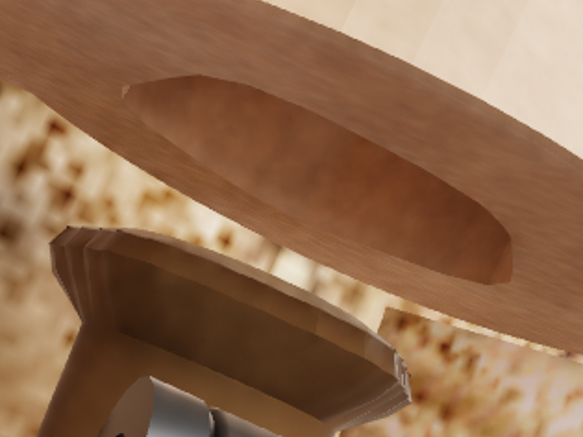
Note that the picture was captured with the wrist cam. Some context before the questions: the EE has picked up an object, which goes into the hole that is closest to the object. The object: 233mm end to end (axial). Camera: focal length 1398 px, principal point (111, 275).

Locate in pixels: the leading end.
(251, 274)

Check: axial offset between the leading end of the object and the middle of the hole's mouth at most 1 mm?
No

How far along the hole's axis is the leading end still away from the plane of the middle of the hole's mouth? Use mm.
14 mm

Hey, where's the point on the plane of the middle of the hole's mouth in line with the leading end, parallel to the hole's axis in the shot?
(296, 184)

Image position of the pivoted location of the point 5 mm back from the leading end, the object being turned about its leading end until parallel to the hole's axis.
(235, 308)

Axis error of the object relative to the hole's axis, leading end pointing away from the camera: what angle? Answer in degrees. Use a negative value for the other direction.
-1

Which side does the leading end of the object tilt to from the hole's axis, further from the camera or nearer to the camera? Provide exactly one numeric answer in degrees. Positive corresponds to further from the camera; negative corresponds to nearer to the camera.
-1

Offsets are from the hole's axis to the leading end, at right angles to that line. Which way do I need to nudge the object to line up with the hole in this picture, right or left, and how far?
Right, 3 mm

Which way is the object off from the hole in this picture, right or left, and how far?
Left, 3 mm

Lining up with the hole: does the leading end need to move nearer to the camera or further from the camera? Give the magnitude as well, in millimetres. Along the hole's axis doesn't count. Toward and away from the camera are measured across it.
Nearer, 7 mm

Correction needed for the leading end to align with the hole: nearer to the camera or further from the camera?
Nearer

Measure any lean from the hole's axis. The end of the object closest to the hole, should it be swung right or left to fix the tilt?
It should be swung right.

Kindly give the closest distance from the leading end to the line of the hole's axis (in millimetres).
8 mm
